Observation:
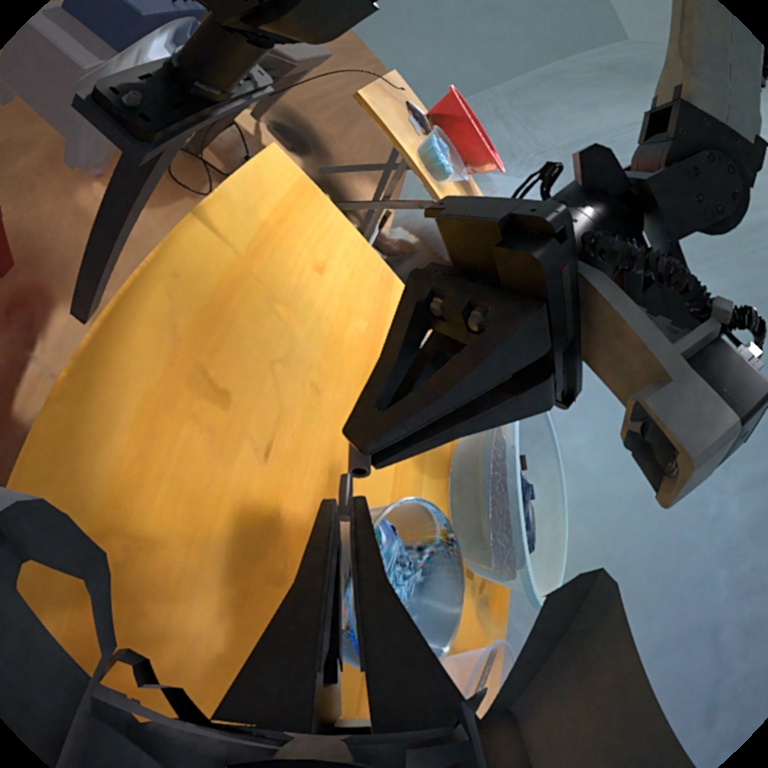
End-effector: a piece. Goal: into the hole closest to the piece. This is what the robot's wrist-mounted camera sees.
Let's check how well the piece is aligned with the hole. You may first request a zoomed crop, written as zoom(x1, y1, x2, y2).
zoom(300, 440, 400, 540)
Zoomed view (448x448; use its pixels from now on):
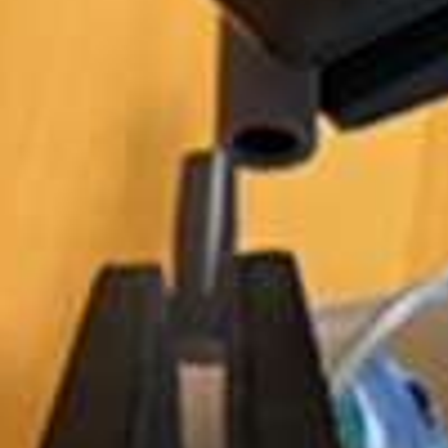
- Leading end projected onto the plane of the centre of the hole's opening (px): (210, 128)
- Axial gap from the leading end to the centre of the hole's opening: 3.2 mm

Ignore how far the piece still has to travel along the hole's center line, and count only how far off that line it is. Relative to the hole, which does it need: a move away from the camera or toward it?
away

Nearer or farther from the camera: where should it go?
farther
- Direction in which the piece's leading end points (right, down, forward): [-0.01, -0.74, 0.67]

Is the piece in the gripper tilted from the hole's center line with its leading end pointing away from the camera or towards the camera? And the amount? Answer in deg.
4° towards

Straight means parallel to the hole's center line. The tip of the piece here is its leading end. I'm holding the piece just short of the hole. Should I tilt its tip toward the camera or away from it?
Away from the camera.
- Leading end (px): (208, 162)
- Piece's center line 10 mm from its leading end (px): (203, 279)
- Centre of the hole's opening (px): (266, 146)
